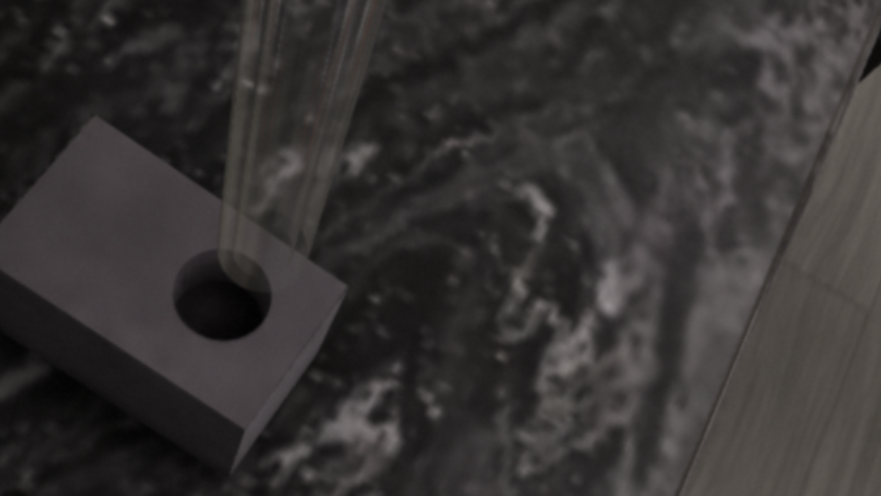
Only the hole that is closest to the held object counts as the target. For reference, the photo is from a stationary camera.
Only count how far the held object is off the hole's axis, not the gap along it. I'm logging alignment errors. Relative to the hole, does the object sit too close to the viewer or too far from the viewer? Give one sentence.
It sits too far from the viewer.
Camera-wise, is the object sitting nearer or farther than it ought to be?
farther
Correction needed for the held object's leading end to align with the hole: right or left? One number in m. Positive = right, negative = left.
-0.0034
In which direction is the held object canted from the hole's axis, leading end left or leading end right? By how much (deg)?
Right, 1°
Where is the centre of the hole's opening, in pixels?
(222, 294)
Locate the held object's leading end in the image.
(263, 250)
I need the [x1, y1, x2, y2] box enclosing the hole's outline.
[172, 248, 271, 340]
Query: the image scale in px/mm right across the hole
8.8
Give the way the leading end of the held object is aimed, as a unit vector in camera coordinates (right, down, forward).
[-0.29, 0.26, 0.92]
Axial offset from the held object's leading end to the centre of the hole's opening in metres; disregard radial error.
0.0104 m
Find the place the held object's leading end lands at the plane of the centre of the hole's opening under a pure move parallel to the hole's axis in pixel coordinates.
(255, 279)
